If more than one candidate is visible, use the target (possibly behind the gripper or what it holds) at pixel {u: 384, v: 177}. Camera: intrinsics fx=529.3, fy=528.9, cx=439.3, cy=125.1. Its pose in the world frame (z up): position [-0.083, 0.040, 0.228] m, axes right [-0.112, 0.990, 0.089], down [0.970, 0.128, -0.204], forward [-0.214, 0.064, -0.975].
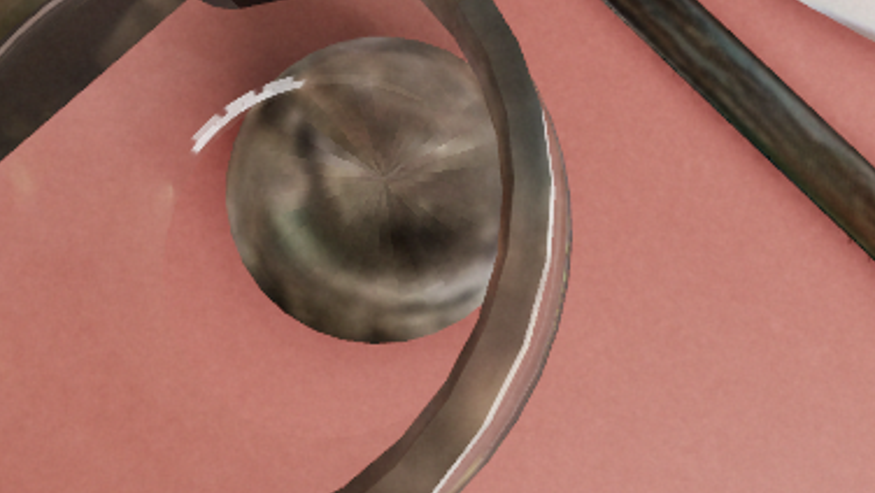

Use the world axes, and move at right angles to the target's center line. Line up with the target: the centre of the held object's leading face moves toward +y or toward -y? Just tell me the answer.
+y
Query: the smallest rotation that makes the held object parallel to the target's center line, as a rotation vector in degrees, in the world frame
[-8, 5, 0]
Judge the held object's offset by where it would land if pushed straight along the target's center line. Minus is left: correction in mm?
10 mm
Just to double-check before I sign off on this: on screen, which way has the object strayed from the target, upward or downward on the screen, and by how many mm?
Downward, 14 mm
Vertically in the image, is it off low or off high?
Low
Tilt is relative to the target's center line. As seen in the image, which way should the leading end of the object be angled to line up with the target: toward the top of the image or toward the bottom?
top
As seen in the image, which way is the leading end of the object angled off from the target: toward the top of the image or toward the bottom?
bottom
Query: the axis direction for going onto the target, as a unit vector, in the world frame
[0.00, 0.00, -1.00]
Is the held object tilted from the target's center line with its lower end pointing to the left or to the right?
right
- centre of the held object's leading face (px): (334, 243)
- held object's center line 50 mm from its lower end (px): (227, 198)
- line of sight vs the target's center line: 6.3°
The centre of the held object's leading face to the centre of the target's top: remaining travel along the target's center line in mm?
Can't tell exactly from nearly end-on: probably 1 to 14 mm. A look from the side would help.
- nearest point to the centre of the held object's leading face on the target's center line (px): (384, 173)
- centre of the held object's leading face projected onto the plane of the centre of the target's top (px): (337, 243)
